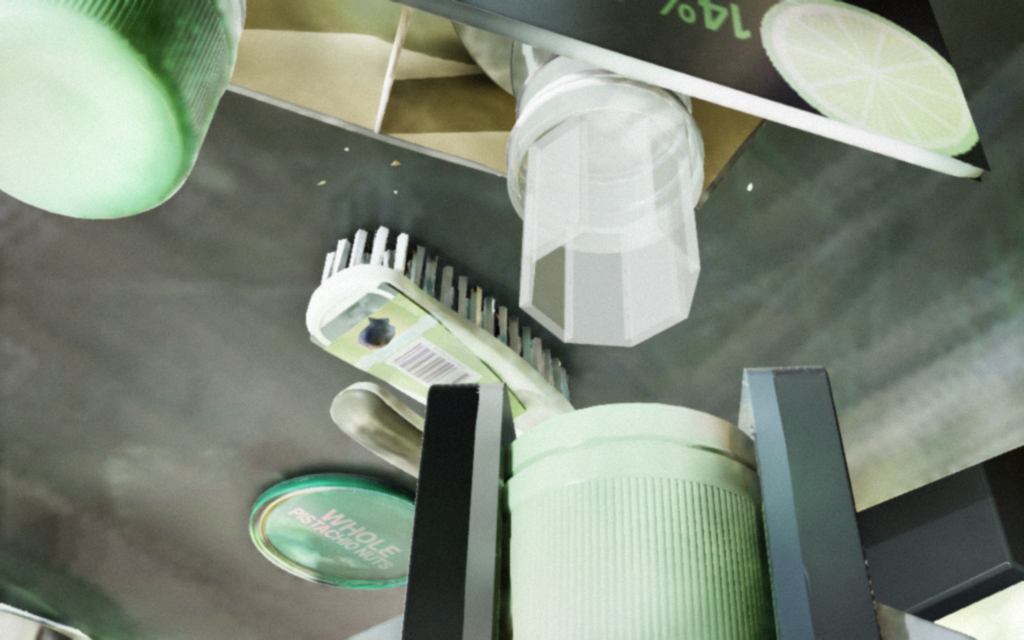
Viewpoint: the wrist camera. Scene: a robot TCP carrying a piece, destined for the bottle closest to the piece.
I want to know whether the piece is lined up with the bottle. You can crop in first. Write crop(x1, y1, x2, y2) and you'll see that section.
crop(390, 70, 960, 640)
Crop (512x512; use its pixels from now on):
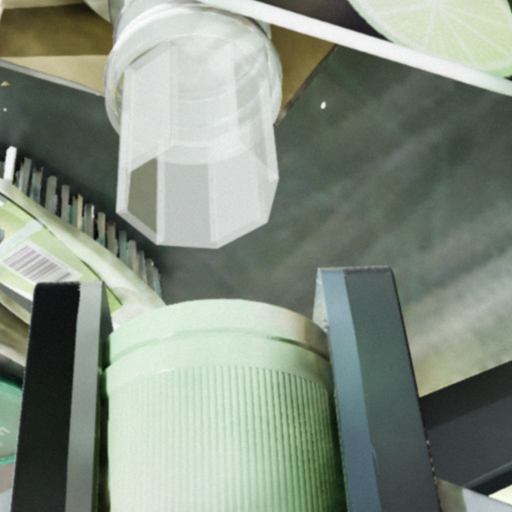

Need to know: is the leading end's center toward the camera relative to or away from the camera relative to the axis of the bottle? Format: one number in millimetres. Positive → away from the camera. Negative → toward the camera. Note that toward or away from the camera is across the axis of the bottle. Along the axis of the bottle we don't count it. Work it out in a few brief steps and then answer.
Leading end at (215, 360), bottle at (195, 195)
Gap along the axis ≈ 24.4 mm
Pushed straight on, it lands at (208, 196)
Its miss has a component of 0.9 px away from the camera
Scale that way ≈ 5.65 px/mm
Offset = 0.9 / 5.65 = 0.2 mm
Final answer: 0.2

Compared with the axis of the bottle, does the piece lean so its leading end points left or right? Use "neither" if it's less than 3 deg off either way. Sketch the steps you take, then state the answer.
Leading end at (215, 360)
10 mm back along its center line: (219, 448)
If it were straight, that would be at (218, 443)
The difference has a component of 0.8 px right
At about 10.06 px/mm, that's 0.8 / 10.06 = 0.1 mm
Its rear end leans asin(0.1 / 10) = 1° that way, so its leading end points left
Final answer: neither

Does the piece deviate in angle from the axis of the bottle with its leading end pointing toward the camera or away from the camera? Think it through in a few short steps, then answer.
Leading end at (215, 360)
10 mm back along its center line: (219, 448)
If it were straight, that would be at (218, 443)
The difference has a component of 5.4 px away from the camera
At about 5.09 px/mm, that's 5.4 / 5.09 = 1.1 mm
Its rear end leans asin(1.1 / 10) = 6° that way, so its leading end points toward the camera
Final answer: Toward

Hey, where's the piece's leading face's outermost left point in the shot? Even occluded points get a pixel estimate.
(98, 363)
